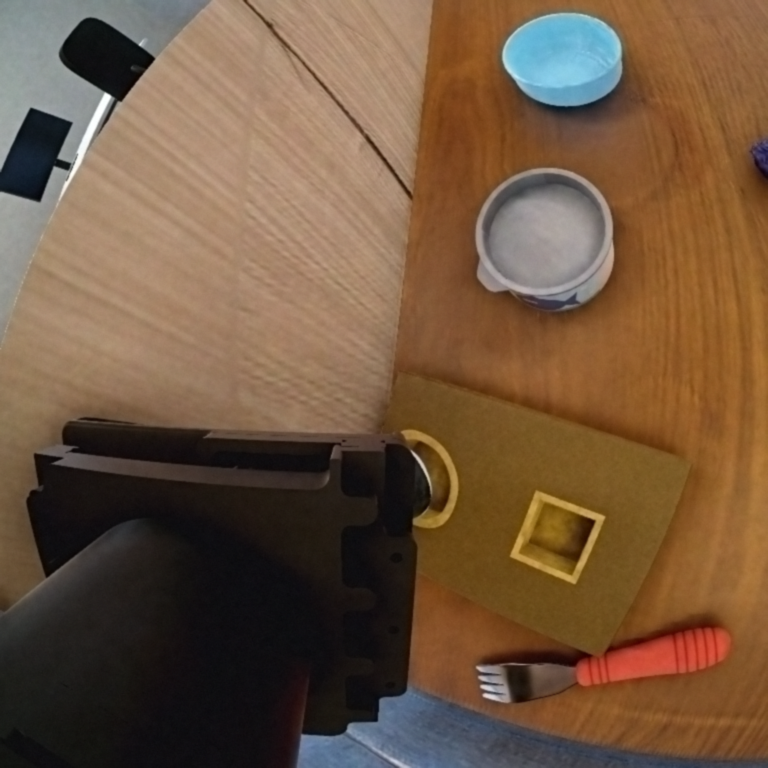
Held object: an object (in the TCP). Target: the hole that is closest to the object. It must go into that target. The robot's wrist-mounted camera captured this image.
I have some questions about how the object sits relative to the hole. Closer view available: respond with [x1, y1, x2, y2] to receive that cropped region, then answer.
[340, 400, 470, 530]
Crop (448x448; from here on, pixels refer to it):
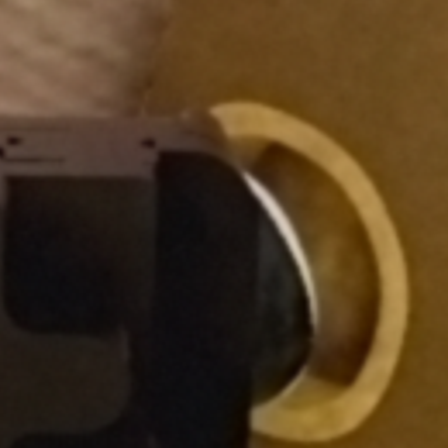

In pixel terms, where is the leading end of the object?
[243, 275]

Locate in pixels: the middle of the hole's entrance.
[270, 271]

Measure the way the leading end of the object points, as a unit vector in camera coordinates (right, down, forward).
[0.78, -0.04, 0.63]

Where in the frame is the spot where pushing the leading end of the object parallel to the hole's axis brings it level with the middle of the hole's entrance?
[268, 270]

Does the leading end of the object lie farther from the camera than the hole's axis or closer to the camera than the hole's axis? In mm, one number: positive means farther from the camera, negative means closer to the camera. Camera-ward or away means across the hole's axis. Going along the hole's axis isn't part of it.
0

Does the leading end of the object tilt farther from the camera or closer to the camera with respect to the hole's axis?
Closer

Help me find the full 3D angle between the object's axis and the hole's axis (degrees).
19
